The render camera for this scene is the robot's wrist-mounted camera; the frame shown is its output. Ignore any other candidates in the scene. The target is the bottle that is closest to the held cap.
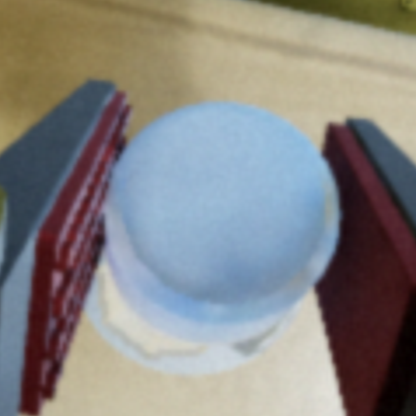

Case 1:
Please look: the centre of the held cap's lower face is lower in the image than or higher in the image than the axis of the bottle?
Higher
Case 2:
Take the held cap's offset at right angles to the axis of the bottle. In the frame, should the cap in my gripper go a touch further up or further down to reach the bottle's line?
down
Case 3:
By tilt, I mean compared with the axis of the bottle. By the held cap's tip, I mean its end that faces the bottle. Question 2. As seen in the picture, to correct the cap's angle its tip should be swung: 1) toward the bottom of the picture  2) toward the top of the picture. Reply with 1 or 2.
2
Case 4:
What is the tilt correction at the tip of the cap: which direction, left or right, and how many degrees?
Right, 7°
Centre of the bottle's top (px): [166, 291]
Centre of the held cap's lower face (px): [210, 246]
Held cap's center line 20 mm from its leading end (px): [223, 209]
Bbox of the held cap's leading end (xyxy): [107, 152, 311, 346]
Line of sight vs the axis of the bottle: 10 deg
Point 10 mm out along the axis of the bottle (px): [160, 299]
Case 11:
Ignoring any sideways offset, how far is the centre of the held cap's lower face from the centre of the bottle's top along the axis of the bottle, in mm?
Hard to tell from nearly end-on: probably 9 to 24 mm. A side view would help.
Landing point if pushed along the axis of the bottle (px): [214, 238]
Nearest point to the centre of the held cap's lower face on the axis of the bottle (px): [156, 305]
